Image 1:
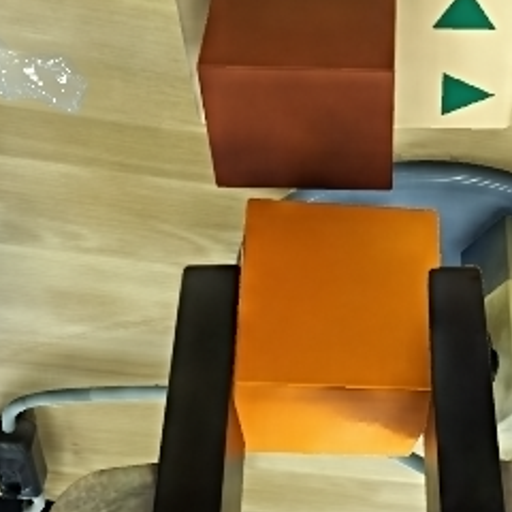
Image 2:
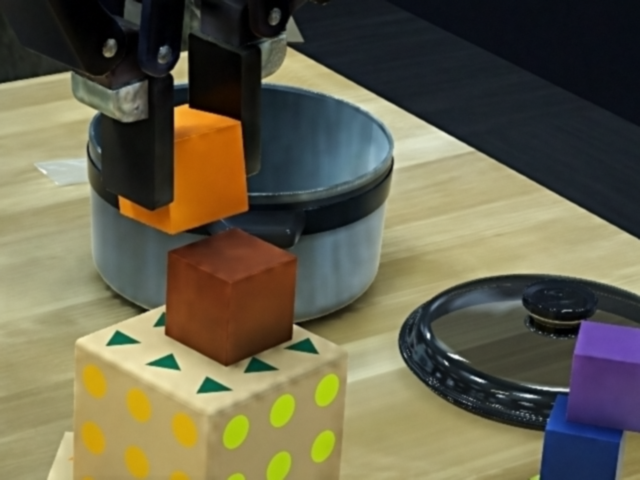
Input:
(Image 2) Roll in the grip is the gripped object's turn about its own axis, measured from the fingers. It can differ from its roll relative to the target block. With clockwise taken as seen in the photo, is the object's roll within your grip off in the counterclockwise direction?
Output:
No
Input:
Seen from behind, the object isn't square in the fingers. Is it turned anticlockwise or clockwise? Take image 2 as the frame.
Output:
clockwise
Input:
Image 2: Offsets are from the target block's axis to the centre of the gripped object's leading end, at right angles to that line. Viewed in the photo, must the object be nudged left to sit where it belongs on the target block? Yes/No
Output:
No
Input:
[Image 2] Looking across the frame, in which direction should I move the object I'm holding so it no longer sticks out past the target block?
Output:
To the right.
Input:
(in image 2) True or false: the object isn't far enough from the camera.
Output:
False
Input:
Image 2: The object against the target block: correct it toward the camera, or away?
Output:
toward the camera
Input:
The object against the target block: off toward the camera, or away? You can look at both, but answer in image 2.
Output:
away
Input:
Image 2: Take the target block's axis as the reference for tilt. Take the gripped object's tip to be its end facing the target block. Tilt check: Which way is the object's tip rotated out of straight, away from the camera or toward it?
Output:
The tip is rotated 5° toward the camera.
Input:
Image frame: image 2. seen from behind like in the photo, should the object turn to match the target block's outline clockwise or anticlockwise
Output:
anticlockwise
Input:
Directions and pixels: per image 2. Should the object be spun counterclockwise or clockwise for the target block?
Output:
Counterclockwise
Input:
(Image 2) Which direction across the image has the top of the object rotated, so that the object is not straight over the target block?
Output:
Left
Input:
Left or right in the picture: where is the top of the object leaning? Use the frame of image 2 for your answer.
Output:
Left
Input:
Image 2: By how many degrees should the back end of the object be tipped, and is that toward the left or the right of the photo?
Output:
7°, toward the right.
